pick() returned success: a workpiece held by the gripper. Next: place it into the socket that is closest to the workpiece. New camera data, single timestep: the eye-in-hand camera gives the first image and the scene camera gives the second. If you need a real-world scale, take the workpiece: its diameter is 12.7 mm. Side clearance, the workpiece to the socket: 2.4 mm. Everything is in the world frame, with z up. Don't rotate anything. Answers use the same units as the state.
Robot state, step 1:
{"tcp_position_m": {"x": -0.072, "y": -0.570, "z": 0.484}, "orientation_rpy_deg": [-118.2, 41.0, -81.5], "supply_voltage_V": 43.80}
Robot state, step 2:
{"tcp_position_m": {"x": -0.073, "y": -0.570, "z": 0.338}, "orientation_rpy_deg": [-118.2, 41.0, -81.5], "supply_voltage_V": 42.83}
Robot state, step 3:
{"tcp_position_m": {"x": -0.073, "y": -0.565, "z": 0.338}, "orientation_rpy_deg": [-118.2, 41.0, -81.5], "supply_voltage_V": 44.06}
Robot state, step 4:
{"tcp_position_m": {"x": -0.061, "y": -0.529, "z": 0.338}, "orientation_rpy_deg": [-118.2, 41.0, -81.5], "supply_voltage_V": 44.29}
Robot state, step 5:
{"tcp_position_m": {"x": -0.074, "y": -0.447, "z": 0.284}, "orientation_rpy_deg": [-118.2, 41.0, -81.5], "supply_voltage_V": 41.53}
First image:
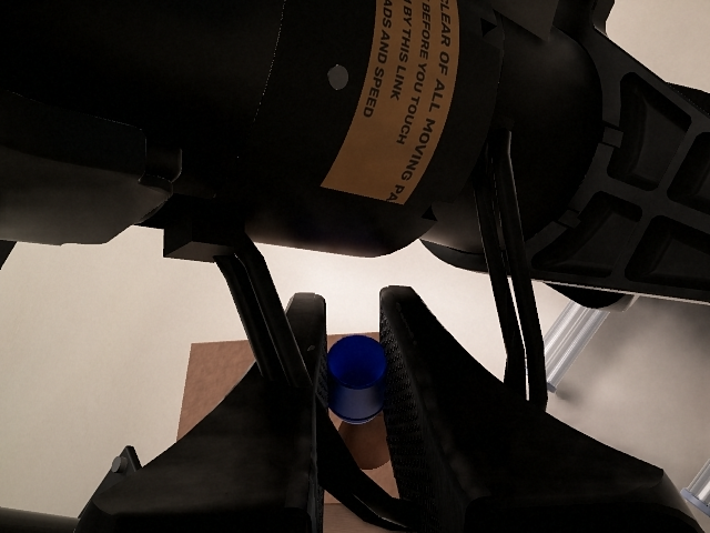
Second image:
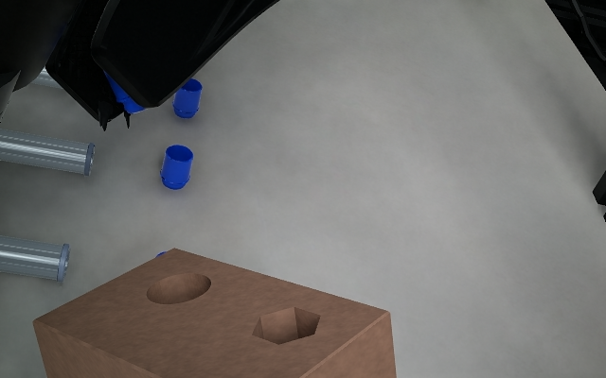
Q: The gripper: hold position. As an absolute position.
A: {"x": -0.074, "y": -0.447, "z": 0.284}
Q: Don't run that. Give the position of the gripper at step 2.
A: {"x": -0.073, "y": -0.570, "z": 0.338}
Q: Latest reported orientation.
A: [-118.2, 41.0, -81.5]
